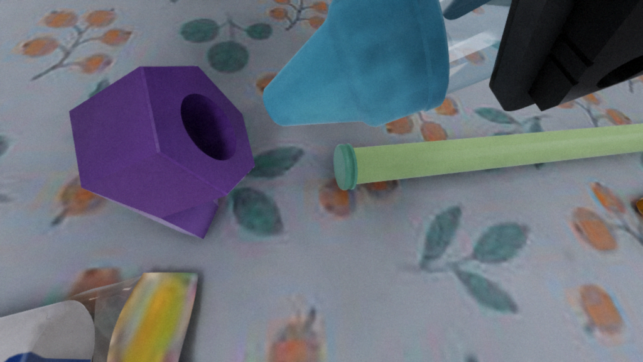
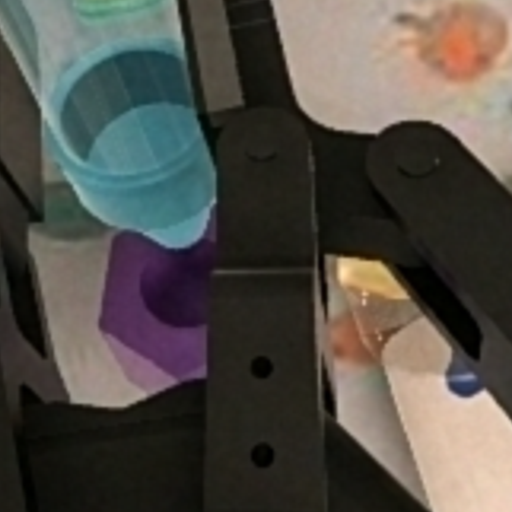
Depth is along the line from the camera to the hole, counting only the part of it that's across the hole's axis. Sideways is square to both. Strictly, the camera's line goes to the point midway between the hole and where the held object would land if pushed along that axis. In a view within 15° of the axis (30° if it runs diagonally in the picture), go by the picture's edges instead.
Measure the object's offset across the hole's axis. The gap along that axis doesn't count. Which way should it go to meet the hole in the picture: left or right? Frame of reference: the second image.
Left
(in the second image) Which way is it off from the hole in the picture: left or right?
Right
